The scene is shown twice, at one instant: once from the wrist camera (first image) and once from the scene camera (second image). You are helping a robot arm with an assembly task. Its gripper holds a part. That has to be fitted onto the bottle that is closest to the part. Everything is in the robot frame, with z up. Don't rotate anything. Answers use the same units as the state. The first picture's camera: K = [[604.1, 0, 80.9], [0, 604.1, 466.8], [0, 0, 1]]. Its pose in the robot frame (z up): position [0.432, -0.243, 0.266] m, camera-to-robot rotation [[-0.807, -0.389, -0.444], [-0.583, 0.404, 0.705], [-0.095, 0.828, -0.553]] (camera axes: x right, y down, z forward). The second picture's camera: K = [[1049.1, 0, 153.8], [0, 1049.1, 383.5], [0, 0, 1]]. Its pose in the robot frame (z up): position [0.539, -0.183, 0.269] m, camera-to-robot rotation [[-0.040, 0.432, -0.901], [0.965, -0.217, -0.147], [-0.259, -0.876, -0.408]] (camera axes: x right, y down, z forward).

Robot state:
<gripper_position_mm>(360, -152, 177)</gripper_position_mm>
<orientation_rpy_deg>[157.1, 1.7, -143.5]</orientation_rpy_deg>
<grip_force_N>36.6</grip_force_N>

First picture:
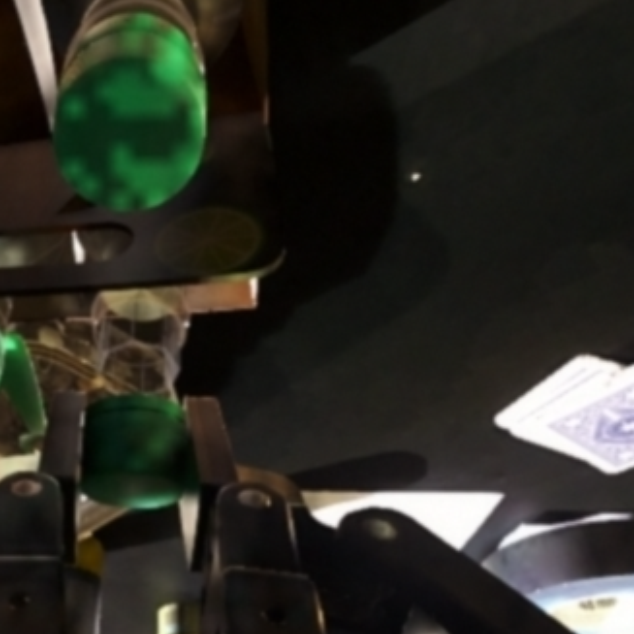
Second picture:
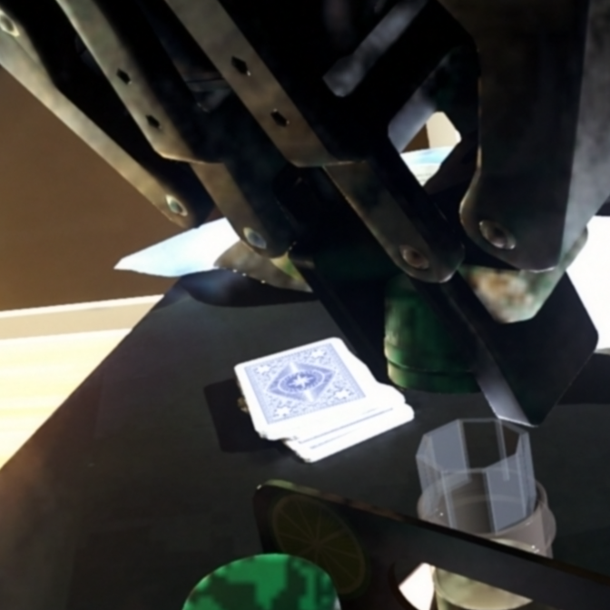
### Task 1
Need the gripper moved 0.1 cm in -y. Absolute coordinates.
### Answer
(360, -153, 177)

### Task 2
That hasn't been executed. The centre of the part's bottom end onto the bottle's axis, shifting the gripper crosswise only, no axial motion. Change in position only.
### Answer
(0, 0, 0)
